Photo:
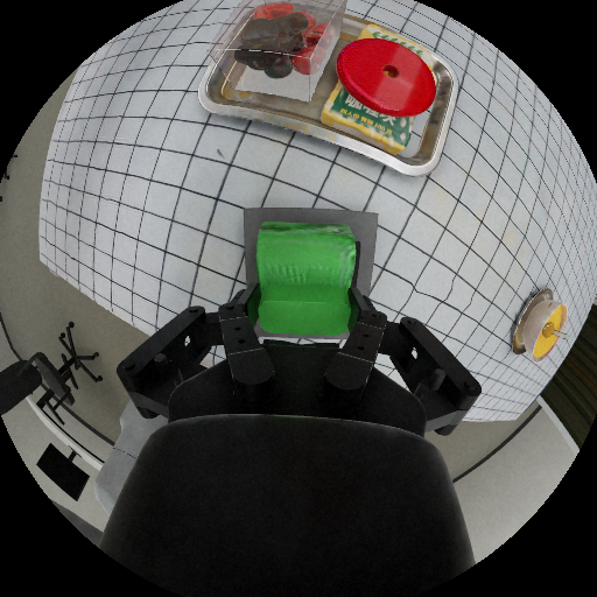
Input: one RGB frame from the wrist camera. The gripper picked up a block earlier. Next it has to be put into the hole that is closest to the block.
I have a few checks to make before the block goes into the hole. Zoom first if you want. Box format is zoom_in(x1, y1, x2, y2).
zoom_in(210, 150, 420, 360)
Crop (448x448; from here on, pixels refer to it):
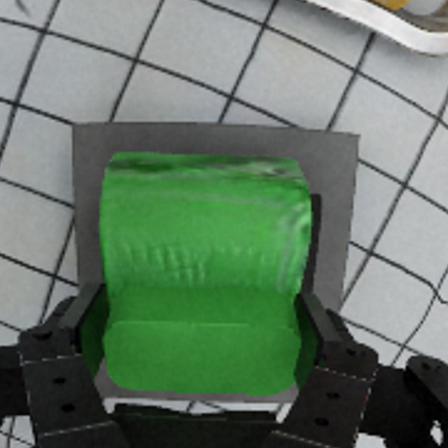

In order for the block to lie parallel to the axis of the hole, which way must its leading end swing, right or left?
Left

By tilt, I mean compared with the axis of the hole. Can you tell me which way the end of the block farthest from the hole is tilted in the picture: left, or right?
Left

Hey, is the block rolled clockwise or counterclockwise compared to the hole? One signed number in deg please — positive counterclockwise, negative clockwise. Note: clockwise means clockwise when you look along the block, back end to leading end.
0

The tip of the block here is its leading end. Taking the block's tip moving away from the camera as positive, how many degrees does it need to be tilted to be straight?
13°

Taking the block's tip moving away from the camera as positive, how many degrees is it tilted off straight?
-13°

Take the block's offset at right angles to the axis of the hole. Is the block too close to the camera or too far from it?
Too close

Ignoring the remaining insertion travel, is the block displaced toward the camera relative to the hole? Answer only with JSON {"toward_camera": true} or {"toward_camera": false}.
{"toward_camera": true}

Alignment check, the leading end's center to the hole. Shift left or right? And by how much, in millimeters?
Right, 12 mm

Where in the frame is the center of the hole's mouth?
(234, 269)

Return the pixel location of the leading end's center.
(201, 232)

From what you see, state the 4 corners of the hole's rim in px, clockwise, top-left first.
(151, 186), (323, 193), (306, 344), (152, 339)

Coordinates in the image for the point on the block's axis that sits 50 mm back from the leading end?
(198, 310)

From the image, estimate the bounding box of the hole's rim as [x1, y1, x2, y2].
[151, 186, 323, 344]

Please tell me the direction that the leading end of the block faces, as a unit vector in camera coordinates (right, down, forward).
[0.04, -0.60, 0.80]

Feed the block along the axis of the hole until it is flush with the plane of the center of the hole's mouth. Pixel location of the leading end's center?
(201, 225)

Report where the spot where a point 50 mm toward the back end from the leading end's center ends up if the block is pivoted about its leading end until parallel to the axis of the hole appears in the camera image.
(199, 274)
